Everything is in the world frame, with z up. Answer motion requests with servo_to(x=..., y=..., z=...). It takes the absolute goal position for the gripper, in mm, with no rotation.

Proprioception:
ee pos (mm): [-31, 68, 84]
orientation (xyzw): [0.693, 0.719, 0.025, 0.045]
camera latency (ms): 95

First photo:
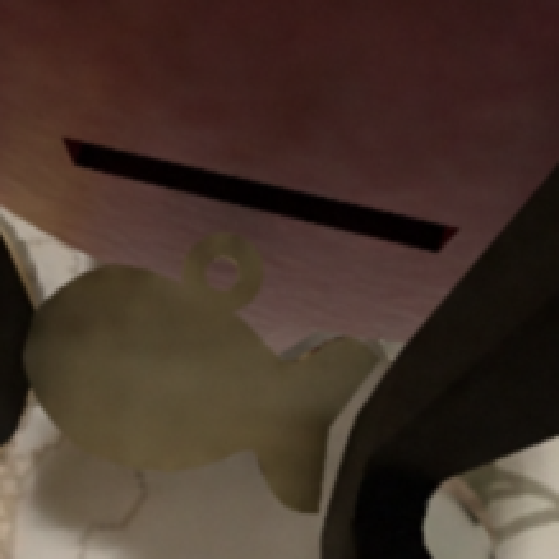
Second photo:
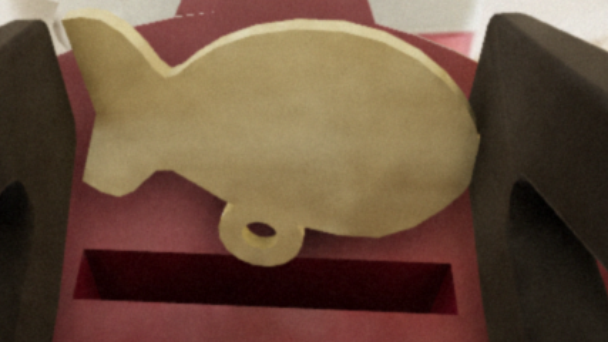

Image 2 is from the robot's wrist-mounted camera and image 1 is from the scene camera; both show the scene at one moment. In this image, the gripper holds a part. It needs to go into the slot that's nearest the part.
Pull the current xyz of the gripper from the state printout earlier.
[-31, 68, 84]

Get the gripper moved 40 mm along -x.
servo_to(x=-71, y=68, z=84)
